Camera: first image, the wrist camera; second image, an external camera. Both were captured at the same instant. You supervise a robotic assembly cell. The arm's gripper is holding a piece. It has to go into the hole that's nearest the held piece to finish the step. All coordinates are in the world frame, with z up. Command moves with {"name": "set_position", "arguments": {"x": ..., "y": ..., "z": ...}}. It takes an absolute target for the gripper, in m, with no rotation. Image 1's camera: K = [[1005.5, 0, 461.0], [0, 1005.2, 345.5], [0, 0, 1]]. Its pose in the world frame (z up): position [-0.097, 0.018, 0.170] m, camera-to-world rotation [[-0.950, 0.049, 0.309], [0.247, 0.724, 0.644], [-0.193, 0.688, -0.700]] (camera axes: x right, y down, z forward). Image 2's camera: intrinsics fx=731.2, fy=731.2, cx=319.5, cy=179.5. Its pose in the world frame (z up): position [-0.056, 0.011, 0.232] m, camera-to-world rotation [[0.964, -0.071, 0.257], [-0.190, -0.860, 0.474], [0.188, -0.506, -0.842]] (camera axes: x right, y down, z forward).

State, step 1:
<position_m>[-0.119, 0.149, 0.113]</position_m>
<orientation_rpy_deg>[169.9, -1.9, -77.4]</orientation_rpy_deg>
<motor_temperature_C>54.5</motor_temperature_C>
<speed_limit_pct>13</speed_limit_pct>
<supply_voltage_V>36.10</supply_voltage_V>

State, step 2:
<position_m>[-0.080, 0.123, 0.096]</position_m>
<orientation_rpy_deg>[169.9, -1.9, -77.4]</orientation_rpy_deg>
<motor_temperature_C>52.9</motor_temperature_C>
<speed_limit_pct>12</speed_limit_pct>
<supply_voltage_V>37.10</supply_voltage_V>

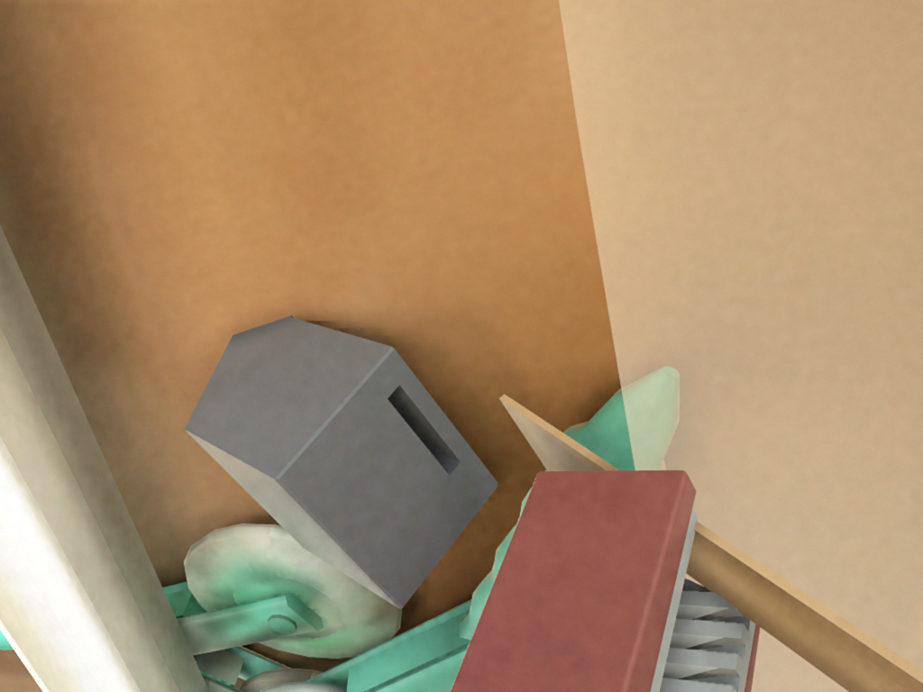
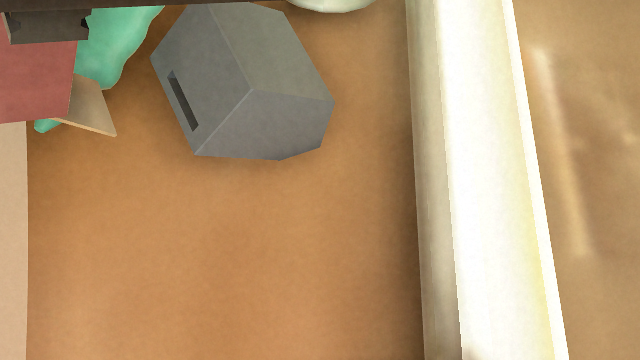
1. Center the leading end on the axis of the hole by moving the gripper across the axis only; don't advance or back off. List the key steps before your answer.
Now at [-0.080, 0.123, 0.096]
Move by [0.002, 0.003, 0.004]
x: -0.080 + 0.002 = -0.078
y: 0.123 + 0.003 = 0.126
z: 0.096 + 0.004 = 0.100
Answer: {"name": "set_position", "arguments": {"x": -0.078, "y": 0.126, "z": 0.100}}
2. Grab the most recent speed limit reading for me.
12%
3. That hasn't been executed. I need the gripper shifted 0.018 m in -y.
{"name": "set_position", "arguments": {"x": -0.080, "y": 0.105, "z": 0.096}}
